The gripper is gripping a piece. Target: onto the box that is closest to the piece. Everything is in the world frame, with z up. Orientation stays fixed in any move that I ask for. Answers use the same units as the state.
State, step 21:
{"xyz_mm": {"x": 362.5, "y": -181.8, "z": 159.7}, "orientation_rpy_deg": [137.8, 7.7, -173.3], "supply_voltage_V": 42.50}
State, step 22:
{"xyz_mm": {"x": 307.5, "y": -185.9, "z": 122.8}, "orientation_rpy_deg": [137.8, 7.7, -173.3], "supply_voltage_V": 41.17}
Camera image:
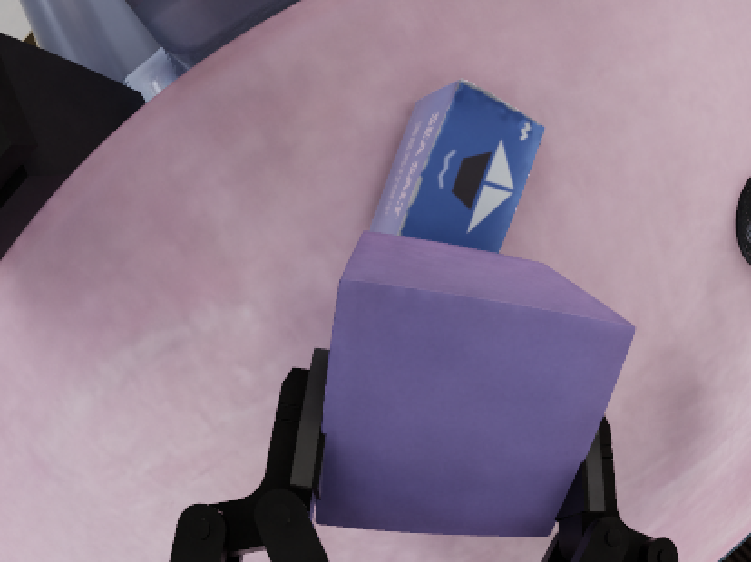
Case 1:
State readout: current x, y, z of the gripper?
{"x": 307.5, "y": -185.9, "z": 122.8}
